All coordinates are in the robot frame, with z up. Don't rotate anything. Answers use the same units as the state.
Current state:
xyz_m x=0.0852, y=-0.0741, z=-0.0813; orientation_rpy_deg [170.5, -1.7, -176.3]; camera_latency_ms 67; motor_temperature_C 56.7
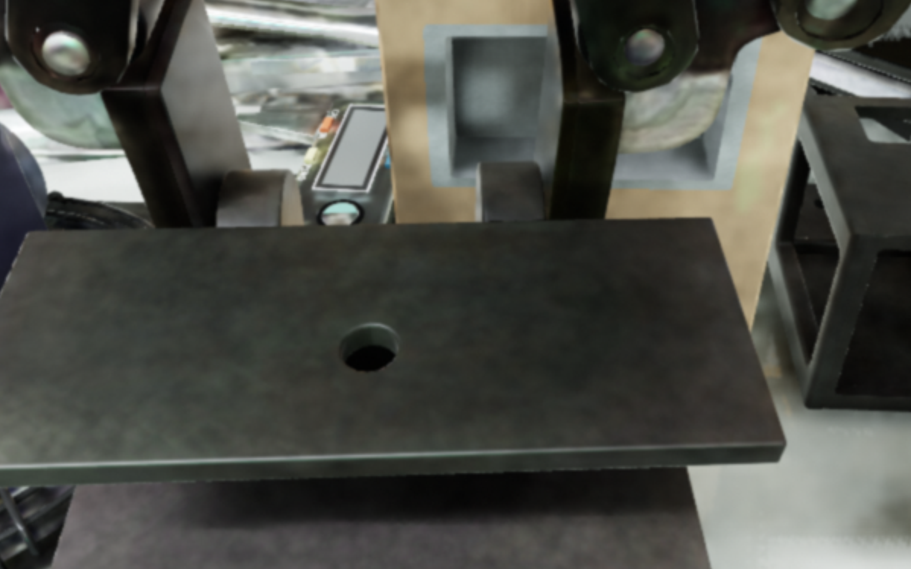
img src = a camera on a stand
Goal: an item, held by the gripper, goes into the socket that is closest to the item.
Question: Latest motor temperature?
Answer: 56.7 C
